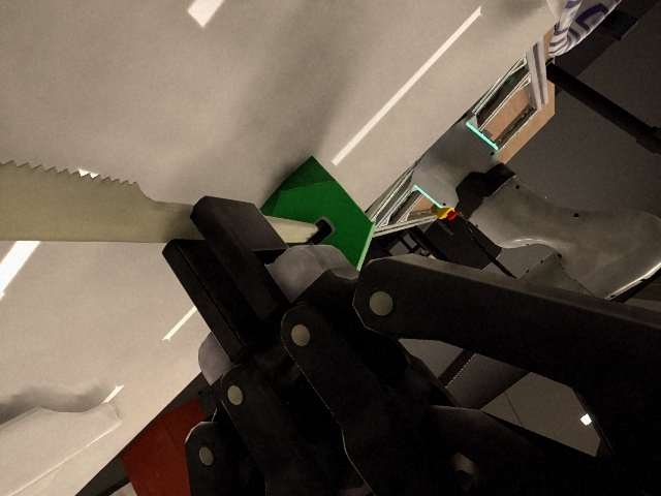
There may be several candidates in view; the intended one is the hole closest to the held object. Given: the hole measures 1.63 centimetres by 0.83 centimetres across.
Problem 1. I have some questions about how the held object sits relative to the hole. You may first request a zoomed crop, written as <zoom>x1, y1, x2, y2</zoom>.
<zoom>230, 170, 340, 280</zoom>
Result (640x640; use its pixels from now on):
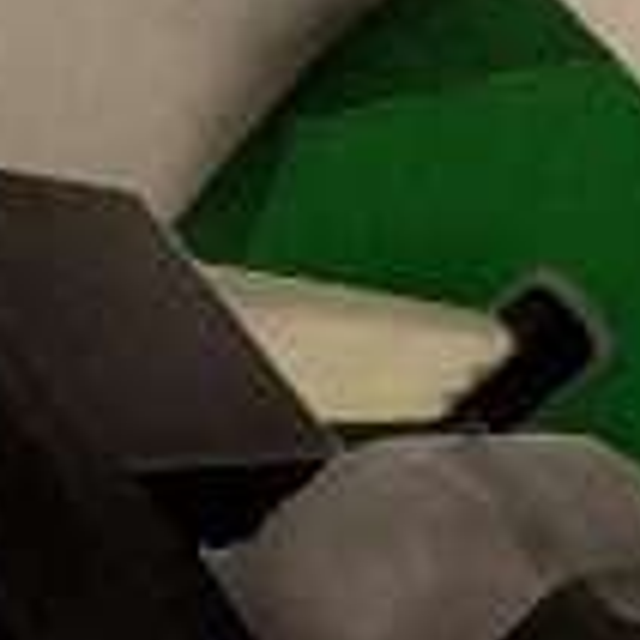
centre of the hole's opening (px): [501, 374]
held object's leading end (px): [471, 367]
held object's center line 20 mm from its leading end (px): [337, 358]
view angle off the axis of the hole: 13 degrees
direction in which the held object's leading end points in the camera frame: [0.42, -0.01, 0.91]
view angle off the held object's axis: 29 degrees
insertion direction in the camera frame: [0.18, -0.04, 0.98]
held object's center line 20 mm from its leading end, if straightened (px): [403, 365]
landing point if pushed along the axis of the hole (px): [483, 368]

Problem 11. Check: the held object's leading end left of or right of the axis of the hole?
left

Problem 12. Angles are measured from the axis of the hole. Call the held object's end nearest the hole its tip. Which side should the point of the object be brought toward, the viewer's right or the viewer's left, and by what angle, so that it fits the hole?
The viewer's left, 15°

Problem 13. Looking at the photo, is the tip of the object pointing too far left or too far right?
It's pointing too far right.

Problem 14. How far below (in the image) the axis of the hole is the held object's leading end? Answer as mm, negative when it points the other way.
-1

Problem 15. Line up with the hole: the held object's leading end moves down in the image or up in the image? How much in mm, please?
down, 1 mm

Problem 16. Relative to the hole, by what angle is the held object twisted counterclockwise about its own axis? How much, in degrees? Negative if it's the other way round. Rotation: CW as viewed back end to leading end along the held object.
0
